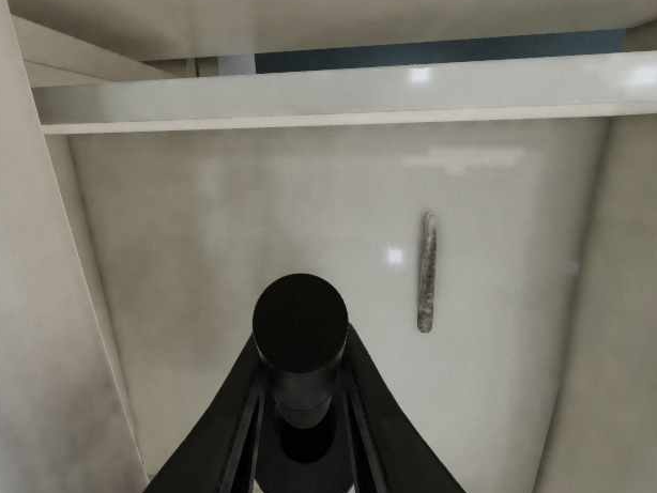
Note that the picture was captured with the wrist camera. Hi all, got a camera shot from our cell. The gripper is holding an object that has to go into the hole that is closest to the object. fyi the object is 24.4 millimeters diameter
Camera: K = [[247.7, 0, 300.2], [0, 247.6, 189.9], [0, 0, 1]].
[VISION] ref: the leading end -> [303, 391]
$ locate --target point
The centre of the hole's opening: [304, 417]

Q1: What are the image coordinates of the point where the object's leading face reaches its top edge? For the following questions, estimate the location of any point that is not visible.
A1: [302, 359]

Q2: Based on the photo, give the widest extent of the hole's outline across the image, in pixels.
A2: 85 px

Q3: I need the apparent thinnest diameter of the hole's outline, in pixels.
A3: 63 px

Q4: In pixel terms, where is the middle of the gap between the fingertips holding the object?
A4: [302, 334]

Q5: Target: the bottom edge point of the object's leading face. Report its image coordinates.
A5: [303, 429]

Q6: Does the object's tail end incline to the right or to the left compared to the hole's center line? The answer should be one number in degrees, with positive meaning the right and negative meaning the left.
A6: +1

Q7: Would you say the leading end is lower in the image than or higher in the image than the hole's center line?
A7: higher

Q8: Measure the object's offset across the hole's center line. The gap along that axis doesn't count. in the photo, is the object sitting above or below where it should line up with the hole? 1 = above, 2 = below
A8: 1

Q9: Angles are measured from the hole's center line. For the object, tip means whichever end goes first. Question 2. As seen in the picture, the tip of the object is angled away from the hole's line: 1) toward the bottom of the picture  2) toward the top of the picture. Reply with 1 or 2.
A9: 2

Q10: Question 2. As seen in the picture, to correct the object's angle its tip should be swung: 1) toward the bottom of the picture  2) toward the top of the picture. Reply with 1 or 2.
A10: 1

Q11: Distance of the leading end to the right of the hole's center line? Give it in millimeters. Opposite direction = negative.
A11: -1

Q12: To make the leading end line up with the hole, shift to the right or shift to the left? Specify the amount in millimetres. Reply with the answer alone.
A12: right, 1 mm
